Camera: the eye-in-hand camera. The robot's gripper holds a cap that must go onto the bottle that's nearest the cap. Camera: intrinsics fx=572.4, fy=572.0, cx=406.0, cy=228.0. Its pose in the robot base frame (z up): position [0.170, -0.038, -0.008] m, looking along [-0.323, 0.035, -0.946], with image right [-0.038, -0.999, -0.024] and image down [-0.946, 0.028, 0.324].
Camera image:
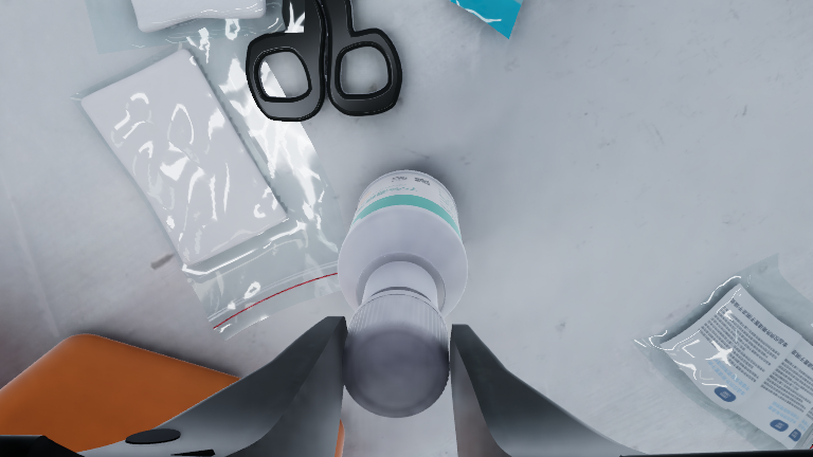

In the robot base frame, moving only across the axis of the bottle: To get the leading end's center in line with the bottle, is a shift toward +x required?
yes

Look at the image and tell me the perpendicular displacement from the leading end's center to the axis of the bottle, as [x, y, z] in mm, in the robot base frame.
[2.6, -0.2, 0.0]

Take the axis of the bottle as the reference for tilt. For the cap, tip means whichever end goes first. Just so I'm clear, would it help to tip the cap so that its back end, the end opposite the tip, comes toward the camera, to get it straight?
No

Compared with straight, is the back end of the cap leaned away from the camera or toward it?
Toward the camera

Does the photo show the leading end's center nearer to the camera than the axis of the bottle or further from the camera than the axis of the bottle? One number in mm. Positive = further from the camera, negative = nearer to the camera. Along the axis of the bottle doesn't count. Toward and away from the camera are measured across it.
2.6

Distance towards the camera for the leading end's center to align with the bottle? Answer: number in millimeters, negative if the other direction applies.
2.6

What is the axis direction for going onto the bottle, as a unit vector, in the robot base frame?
[0.00, 0.00, -1.00]

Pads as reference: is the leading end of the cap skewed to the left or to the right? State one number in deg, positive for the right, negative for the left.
0

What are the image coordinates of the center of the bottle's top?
(398, 322)

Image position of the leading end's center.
(397, 336)

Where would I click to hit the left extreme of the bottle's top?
(358, 319)

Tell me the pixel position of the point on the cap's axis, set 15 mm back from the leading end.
(395, 361)

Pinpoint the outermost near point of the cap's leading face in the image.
(401, 289)

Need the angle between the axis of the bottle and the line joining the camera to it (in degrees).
28

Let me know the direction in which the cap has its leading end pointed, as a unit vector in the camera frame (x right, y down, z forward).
[0.03, -0.26, 0.97]

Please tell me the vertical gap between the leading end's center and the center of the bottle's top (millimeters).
3.0

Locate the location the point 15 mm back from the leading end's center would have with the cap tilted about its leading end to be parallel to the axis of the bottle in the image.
(395, 365)

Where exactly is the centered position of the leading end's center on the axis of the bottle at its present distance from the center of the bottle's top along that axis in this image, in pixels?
(398, 327)

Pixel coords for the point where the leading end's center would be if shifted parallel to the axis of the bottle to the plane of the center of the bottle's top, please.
(398, 330)
